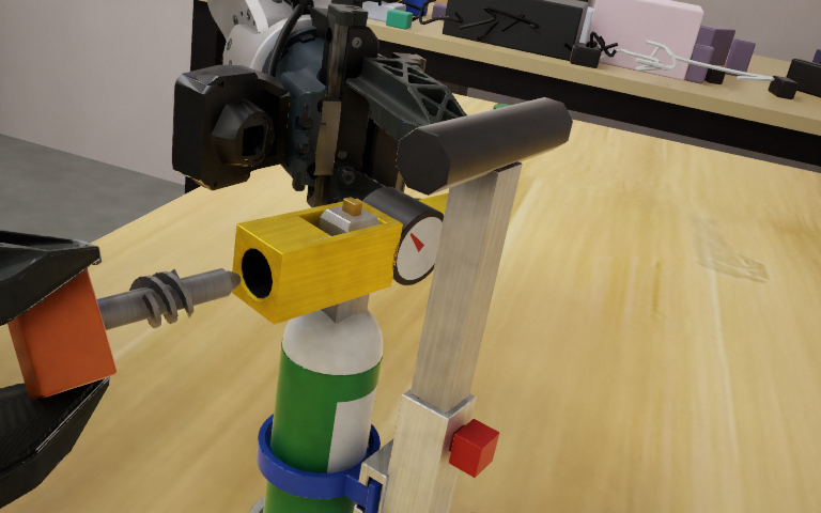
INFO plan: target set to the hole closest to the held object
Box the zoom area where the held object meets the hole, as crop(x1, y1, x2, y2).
crop(100, 150, 320, 370)
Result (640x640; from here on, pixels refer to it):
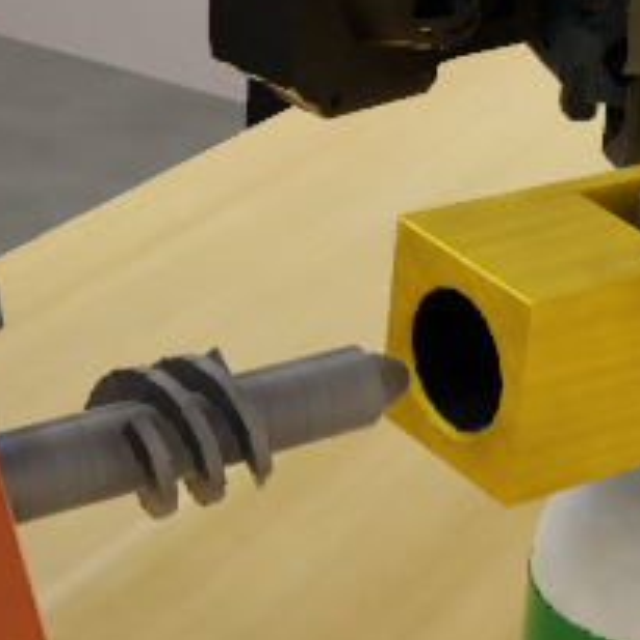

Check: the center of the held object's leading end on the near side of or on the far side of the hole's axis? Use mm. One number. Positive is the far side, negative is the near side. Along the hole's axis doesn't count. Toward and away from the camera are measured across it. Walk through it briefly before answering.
Leading end at (404, 374), hole at (452, 360)
Gap along the axis ≈ 6.1 mm
Pushed straight in, it lands at (464, 357)
Its miss has a component of 12.4 px to the near side
Scale that way ≈ 6.51 px/mm
Offset = 12.4 / 6.51 = 1.9 mm
Answer: -1.9

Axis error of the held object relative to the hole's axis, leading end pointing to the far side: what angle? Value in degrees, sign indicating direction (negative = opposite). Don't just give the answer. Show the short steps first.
If it were straight, the held object would be seen about 58° from end-on
It's seen about 59° from end-on
Its rear end leans 59 - 58 = 1° to the far side, so its leading end points to the near side
Answer: -1

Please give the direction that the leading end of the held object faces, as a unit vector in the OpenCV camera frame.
[0.70, -0.21, 0.68]

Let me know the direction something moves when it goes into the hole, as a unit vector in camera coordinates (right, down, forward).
[0.69, -0.21, 0.69]

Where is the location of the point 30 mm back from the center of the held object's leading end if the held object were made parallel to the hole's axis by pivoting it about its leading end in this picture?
(66, 466)

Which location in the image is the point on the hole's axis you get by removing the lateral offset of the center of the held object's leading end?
(392, 377)
